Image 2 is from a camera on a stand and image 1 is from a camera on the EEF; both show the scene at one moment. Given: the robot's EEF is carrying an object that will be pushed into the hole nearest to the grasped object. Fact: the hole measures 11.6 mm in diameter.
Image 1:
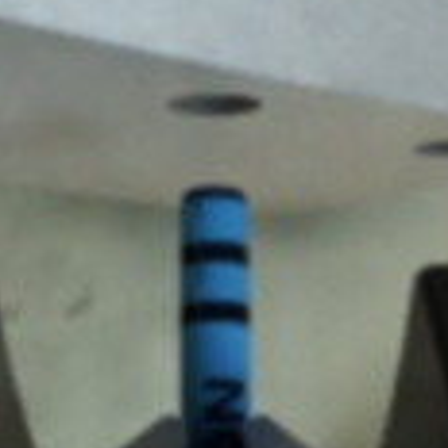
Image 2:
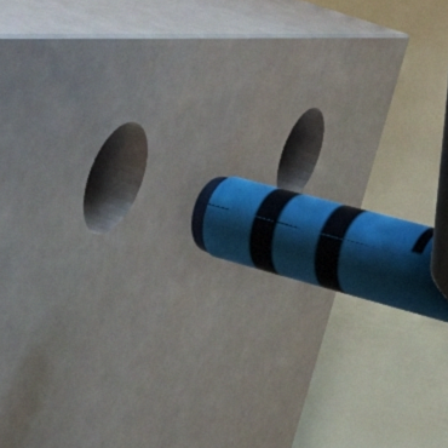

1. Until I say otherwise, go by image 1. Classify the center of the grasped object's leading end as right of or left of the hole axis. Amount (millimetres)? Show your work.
Leading end at [213, 193], hole at [213, 105]
Gap along the axis ≈ 10.8 mm
Pushed straight in, it lands at [213, 104]
Its miss has a component of 0.9 px left
Scale that way ≈ 8.5 px/mm
Offset = 0.9 / 8.5 = 0.1 mm
Final answer: Left, 0.1 mm
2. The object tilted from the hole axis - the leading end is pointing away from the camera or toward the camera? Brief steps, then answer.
If it were straight, the object would be seen about 81° from end-on
It's seen about 72° from end-on
Its rear end leans 81 - 72 = 9° toward the camera, so its leading end points away from the camera
Final answer: Away
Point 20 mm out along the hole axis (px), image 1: [215, 271]
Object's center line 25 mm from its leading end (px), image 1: [215, 402]
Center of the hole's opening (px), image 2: [116, 178]
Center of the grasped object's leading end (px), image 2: [210, 212]
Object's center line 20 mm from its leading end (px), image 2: [394, 262]
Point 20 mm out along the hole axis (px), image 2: [295, 245]
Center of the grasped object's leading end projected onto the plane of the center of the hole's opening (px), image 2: [115, 177]
